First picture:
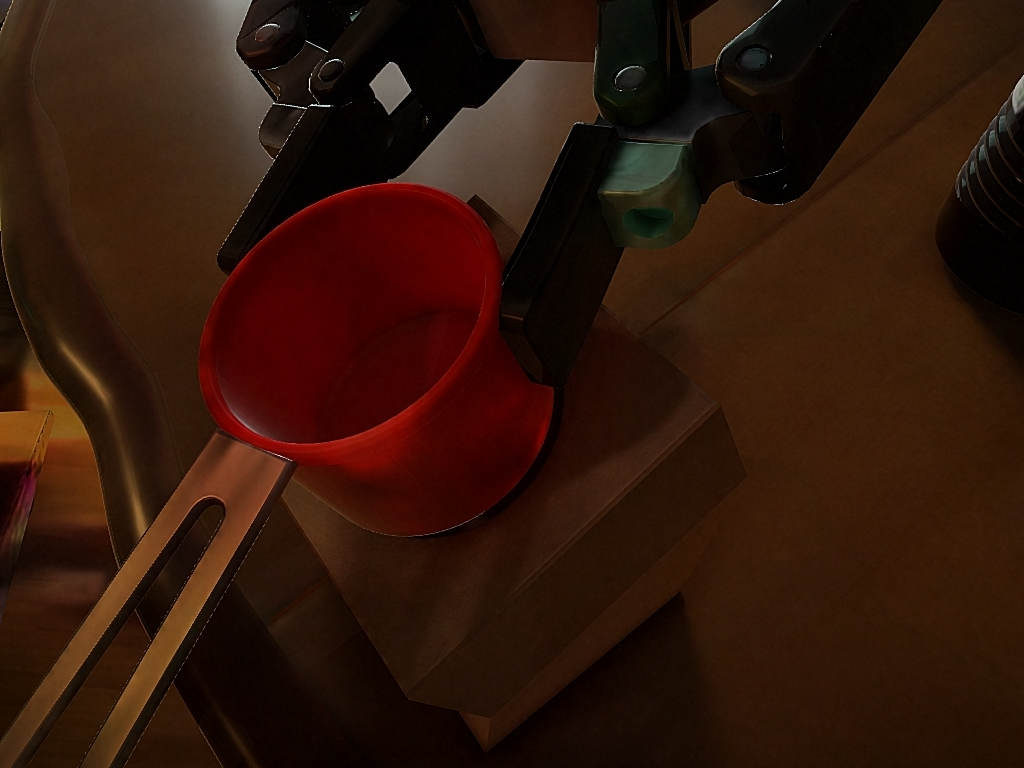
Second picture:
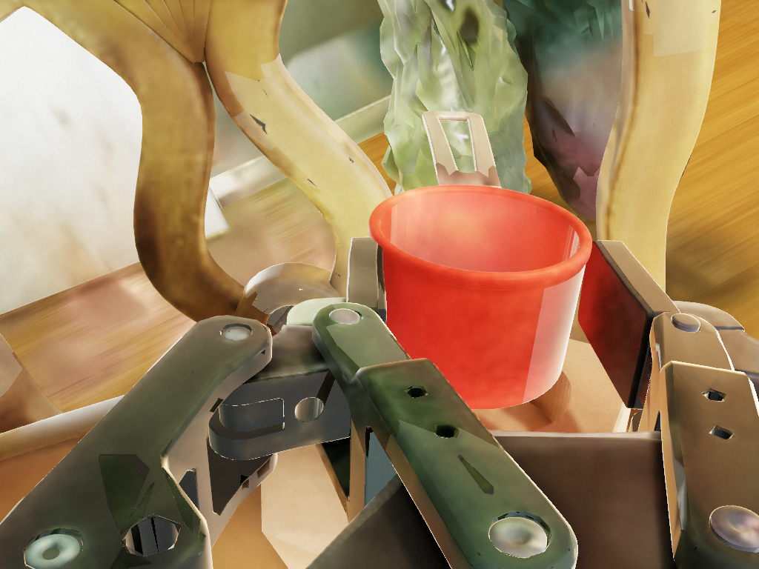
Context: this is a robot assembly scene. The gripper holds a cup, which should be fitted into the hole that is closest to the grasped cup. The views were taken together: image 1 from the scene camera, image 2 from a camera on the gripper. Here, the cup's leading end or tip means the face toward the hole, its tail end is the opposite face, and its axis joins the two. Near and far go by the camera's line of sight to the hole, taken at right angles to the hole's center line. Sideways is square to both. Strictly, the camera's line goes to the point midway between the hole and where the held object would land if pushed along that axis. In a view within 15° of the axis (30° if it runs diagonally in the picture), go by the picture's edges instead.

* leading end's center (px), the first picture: (429,414)
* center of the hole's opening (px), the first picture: (440,411)
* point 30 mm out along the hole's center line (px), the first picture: (364,342)
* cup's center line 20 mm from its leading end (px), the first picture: (384,359)
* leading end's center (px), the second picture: (464,350)
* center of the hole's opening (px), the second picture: (471,377)
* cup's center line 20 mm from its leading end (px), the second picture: (472,282)
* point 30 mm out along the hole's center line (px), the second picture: (483,269)
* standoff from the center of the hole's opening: 6 mm
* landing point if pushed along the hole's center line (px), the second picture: (462,371)
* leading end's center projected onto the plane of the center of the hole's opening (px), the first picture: (443,426)
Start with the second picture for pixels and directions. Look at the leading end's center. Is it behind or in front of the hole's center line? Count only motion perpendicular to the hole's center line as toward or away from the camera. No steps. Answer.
behind
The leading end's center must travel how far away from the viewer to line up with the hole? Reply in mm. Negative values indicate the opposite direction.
-2
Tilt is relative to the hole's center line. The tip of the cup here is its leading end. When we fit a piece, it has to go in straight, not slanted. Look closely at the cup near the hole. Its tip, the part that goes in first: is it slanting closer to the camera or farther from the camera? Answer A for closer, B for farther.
B
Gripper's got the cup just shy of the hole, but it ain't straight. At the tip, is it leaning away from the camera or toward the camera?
Away
